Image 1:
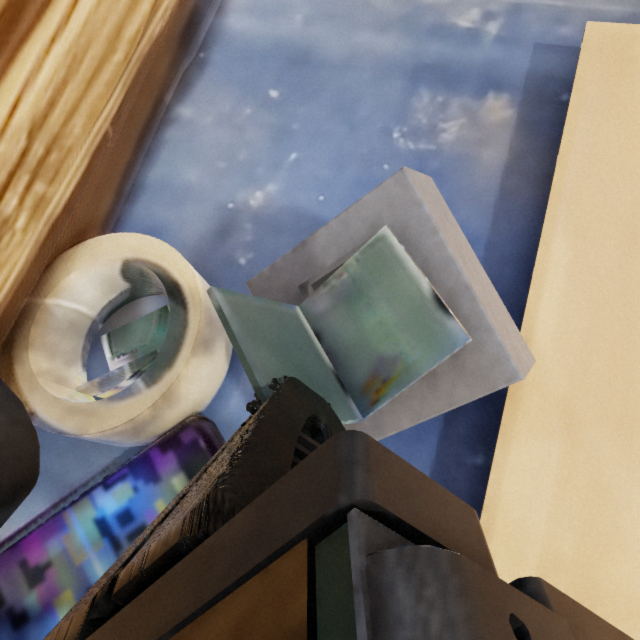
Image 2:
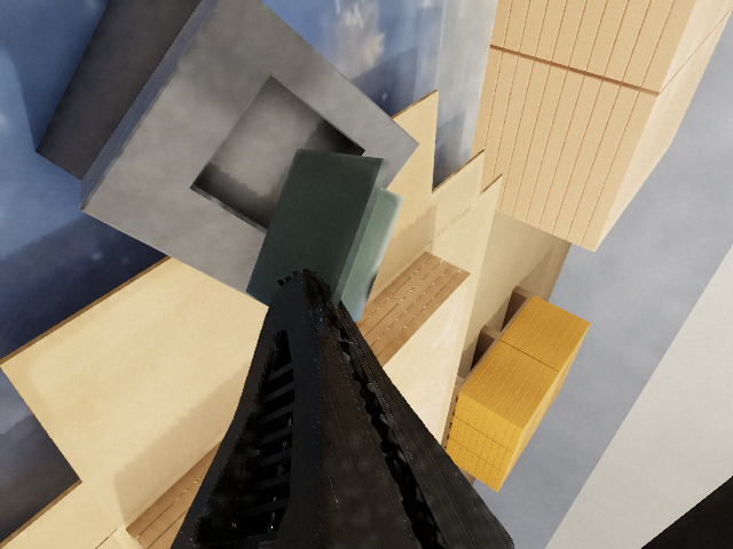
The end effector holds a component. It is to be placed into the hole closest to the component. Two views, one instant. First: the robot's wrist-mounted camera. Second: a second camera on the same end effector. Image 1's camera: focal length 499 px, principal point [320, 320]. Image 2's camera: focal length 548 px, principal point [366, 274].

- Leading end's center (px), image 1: [375, 323]
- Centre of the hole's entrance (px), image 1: [365, 310]
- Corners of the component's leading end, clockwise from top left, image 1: [297, 311], [388, 226], [472, 339], [361, 422]
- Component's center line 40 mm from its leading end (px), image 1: [300, 306]
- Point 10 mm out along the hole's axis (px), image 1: [354, 313]
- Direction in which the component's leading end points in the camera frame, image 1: [0.56, 0.12, 0.82]
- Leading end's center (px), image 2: [328, 241]
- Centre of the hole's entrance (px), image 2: [282, 168]
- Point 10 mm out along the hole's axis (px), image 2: [290, 176]
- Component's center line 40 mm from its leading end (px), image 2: [407, 270]
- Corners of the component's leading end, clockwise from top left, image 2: [296, 148], [400, 197], [355, 320], [245, 291]
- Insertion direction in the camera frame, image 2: [-0.40, -0.42, 0.81]
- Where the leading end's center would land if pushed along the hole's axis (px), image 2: [299, 210]
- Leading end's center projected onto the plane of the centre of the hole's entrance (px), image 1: [408, 312]

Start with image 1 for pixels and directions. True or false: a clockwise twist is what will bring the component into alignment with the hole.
True

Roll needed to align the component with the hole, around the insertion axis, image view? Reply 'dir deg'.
cw 11.0

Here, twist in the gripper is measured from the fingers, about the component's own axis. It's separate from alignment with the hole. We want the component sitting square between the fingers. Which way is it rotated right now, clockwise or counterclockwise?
Right now it's rotated clockwise, by 2.1°.

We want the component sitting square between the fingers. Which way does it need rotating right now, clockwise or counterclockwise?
It needs rotating counterclockwise, by 2.1°.

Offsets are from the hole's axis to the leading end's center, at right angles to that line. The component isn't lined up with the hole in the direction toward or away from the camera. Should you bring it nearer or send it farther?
Farther

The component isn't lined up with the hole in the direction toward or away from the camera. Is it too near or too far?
Too near

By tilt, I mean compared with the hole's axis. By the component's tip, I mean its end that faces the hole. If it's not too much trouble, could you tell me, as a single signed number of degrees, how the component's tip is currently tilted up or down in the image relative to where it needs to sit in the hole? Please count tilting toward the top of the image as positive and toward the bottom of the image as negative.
-14.4°

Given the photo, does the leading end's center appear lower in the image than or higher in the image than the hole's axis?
Lower

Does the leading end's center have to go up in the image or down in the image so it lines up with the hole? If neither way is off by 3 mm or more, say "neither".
Up

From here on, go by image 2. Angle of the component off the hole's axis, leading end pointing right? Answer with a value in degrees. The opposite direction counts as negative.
-11.2

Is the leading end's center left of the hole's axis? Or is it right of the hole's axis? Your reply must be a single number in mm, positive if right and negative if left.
5.5

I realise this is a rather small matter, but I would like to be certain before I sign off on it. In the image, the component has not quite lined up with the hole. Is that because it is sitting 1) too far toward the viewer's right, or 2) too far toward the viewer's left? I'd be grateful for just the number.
1
